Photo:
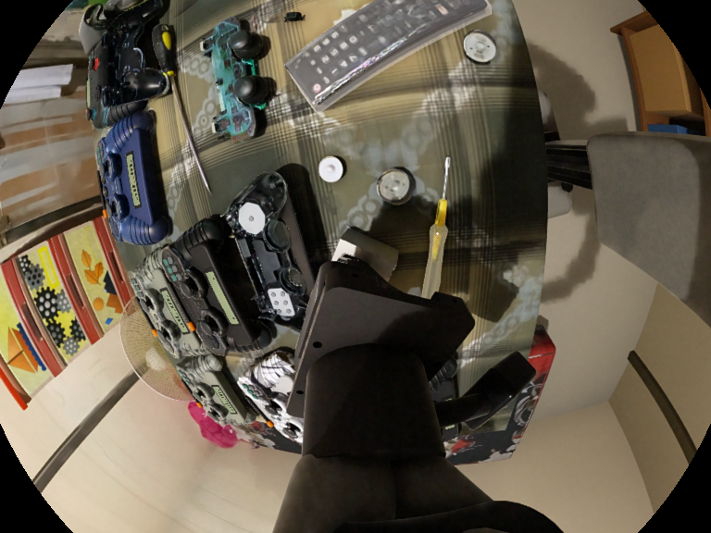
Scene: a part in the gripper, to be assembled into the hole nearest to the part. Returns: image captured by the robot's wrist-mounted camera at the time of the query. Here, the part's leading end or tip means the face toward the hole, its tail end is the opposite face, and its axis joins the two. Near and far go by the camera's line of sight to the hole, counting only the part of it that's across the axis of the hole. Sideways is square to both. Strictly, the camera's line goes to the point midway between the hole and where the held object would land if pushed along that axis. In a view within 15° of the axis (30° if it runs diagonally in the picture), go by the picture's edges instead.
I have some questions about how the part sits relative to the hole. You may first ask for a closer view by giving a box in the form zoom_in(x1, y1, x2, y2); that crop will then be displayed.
zoom_in(270, 220, 370, 320)
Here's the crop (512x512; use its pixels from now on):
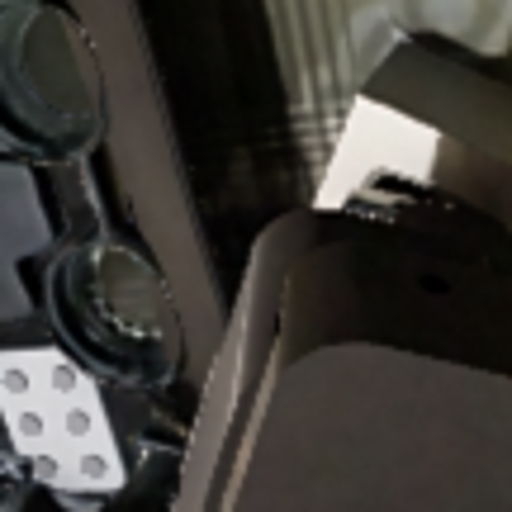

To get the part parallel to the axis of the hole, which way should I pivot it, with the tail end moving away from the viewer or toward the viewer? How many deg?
0.5 degrees toward

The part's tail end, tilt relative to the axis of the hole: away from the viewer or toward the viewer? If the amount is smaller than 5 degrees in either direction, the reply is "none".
none

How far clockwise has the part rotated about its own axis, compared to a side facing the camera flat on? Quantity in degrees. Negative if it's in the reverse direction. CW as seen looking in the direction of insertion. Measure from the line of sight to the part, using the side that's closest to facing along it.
-19.4

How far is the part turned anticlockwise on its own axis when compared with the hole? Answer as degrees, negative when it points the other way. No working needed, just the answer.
14.5

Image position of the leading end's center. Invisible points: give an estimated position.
(403,227)

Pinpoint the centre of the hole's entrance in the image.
(425,235)

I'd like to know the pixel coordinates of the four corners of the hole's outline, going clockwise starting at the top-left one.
(377,165), (509,225), (472,303), (344,245)

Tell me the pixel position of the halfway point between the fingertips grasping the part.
(440,245)

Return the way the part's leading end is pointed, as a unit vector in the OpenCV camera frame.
[0.20, -0.40, 0.89]

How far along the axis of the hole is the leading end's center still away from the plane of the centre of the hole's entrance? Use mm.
0 mm

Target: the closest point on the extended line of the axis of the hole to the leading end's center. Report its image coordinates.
(425,236)

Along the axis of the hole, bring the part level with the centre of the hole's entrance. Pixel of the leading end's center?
(403,226)

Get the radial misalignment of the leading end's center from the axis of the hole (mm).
4
